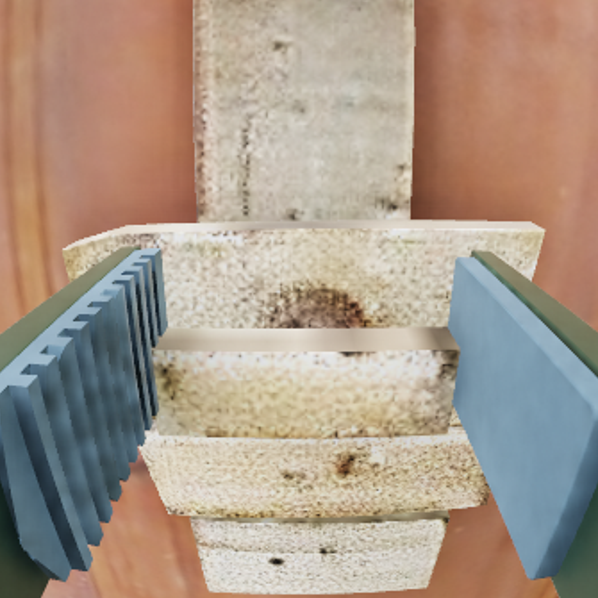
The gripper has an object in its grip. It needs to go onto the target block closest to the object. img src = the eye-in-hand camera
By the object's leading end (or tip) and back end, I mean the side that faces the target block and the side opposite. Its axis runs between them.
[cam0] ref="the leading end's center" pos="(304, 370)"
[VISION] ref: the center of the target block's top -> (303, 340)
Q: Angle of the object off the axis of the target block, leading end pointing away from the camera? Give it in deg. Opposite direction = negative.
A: -1

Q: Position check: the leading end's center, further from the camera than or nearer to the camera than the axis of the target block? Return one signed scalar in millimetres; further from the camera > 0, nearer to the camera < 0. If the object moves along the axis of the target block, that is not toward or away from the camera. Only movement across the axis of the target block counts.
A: -5.0

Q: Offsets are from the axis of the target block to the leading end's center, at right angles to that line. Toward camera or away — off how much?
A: 5.0 mm toward the camera.

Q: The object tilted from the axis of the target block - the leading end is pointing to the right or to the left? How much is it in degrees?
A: 0°
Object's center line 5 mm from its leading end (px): (304, 385)
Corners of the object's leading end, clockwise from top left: (158, 326), (449, 325), (439, 406), (169, 407)
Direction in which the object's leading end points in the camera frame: [0.00, -0.33, 0.94]
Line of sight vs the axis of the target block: 25°
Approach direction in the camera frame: [0.00, -0.31, 0.95]
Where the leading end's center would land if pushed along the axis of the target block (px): (303, 319)
